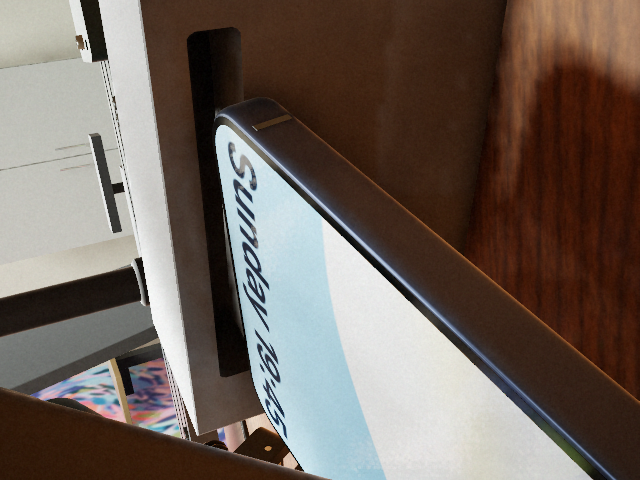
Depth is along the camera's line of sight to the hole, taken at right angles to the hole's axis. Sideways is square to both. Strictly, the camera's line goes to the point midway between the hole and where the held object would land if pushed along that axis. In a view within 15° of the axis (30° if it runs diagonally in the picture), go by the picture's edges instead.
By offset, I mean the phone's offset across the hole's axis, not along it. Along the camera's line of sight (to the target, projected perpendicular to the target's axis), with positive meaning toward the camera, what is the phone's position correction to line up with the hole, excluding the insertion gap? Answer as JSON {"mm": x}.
{"mm": 6.0}

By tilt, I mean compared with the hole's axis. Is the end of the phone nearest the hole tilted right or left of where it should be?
left

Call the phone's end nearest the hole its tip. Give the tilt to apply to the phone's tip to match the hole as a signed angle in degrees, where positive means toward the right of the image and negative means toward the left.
+6°

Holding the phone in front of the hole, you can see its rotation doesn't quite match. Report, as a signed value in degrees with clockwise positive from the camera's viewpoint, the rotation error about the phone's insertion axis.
-5 degrees

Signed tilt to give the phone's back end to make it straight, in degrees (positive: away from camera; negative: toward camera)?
-4°

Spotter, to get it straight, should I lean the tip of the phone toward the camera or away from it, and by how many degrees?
Away from the camera, 4°

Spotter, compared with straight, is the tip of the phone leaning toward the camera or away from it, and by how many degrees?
Toward the camera, 4°
